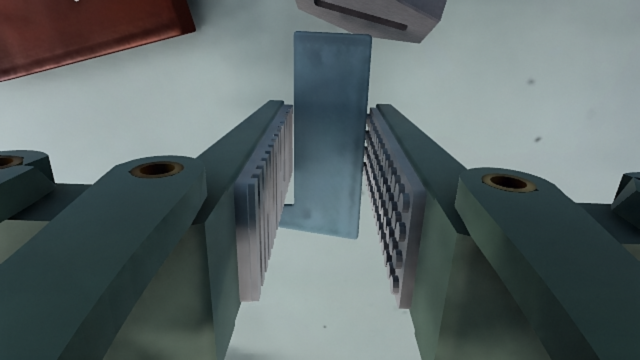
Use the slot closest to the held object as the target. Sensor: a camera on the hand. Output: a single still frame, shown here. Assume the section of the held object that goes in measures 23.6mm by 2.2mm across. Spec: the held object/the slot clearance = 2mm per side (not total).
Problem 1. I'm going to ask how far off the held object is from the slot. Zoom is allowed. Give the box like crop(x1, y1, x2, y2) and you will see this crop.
crop(120, 0, 470, 350)
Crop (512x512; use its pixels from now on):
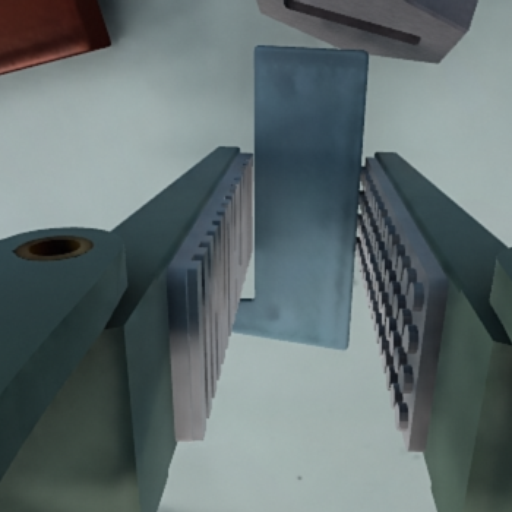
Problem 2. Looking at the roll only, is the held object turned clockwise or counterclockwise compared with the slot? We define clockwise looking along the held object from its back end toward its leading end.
Counterclockwise
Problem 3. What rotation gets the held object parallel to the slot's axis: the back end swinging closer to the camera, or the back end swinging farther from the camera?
Closer
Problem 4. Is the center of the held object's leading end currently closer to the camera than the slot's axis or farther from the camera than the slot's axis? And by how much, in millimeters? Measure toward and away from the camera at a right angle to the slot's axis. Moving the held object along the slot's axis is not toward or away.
0 mm
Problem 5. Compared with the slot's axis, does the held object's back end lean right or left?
Right
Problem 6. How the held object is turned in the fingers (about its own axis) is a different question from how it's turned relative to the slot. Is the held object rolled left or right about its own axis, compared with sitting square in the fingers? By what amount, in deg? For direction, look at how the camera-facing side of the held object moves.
Left, 12°
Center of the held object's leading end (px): (311,46)
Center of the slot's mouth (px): (351,22)
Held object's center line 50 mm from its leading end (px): (293,282)
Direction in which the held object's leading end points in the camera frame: [0.07, -0.93, -0.36]
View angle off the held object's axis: 90°
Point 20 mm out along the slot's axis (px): (322,123)
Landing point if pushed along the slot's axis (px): (320,12)
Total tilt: 18°
